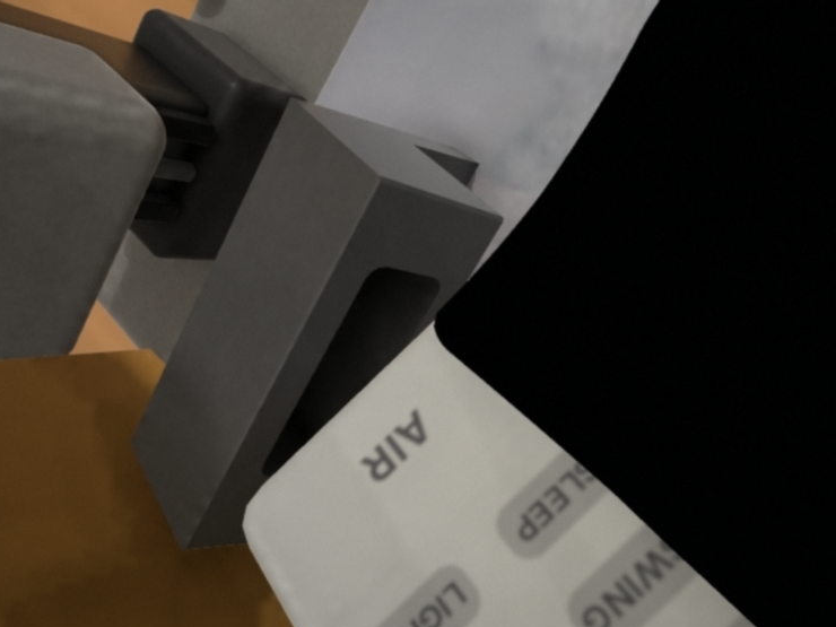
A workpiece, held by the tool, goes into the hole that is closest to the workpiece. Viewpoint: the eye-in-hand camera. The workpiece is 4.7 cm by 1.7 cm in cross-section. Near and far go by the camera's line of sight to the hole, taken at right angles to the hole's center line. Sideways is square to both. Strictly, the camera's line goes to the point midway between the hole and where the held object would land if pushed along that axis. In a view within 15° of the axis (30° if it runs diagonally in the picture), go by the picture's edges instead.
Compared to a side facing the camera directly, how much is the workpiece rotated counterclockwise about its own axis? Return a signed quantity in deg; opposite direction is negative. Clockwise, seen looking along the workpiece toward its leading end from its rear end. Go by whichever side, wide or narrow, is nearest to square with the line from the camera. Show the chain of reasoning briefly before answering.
Across its leading end, its midline runs from [268, 518] to [494, 301]
Square to the camera, that would run from [256, 512] to [500, 312]
So it's rolled about 8° counterclockwise
=> 8

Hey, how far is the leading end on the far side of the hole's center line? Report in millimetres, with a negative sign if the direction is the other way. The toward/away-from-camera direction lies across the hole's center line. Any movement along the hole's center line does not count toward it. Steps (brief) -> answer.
Leading end at [380, 410], hole at [349, 379]
Gap along the axis ≈ 29.1 mm
Pushed straight in, it lands at [287, 294]
Its miss has a component of 104.9 px towards the camera
Scale that way ≈ 3.81 px/mm
Offset = 104.9 / 3.81 = 27.5 mm
=> -27.5

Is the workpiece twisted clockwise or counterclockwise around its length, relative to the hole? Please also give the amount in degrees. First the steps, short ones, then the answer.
Across its leading end, its midline runs from [268, 518] to [494, 301]
Matched to the hole, that would run from [312, 524] to [458, 280]
So it's rolled about 25° clockwise
=> 25 deg clockwise

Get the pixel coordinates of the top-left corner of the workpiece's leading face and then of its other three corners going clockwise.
[232, 503], [472, 273], [513, 327], [299, 532]

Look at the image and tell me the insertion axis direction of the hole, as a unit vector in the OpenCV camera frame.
[-0.53, -0.57, 0.62]

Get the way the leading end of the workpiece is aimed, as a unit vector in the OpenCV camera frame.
[-0.54, -0.57, 0.62]

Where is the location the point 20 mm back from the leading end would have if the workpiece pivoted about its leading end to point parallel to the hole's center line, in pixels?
[465, 515]
